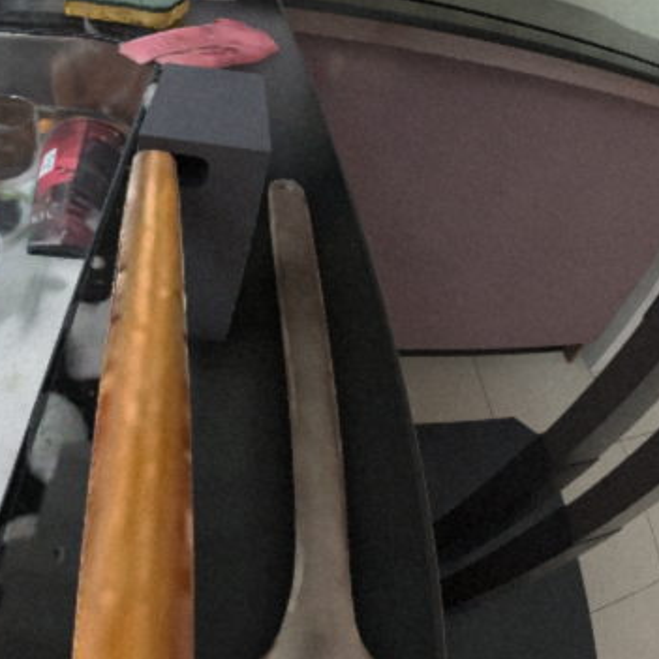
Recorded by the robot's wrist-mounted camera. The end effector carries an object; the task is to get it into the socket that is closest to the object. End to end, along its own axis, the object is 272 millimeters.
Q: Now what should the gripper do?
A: Swing the object's back end 8 degrees to the left and 4 degrees toward the viewer, pivoting on its leading end. Shift the object 7 mm to the right and 1 mm away from the viewer. Then guide it straight in.
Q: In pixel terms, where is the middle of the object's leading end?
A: [154, 162]
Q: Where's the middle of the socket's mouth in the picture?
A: [181, 170]
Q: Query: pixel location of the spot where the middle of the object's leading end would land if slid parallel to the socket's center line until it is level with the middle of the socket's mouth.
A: [154, 160]
